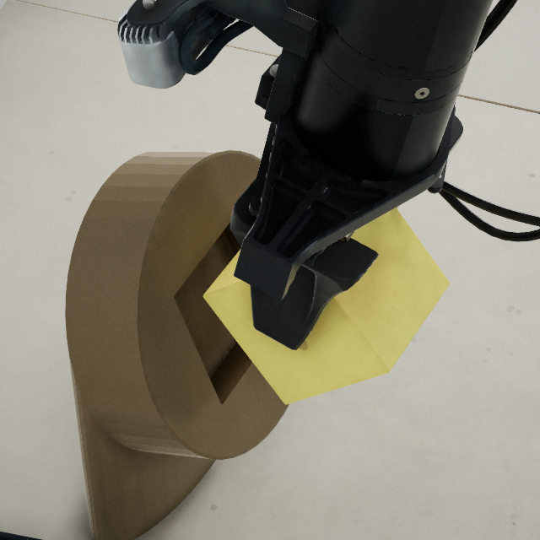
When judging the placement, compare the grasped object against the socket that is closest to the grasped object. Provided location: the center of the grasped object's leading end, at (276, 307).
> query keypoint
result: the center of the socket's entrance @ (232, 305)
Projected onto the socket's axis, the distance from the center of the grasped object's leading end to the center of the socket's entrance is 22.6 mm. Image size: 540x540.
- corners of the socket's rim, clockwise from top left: (242, 205), (287, 313), (221, 405), (173, 296)
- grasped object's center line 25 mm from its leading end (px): (318, 292)
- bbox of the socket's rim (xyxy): [173, 205, 287, 405]
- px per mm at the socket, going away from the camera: 1.3
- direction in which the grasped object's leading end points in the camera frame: [-0.68, 0.27, 0.69]
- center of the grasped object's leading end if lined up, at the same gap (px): (276, 307)
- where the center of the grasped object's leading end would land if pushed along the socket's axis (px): (232, 305)

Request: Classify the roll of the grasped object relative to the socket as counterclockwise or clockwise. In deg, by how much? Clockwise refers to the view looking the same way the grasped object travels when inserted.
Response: 3° clockwise

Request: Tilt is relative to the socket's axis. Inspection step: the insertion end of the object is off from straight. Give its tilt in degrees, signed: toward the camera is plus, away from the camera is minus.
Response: -13°

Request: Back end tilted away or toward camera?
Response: toward

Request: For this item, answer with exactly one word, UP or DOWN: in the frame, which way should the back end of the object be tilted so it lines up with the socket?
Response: DOWN

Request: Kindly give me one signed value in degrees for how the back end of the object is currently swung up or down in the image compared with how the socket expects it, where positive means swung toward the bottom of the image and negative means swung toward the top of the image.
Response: -17°
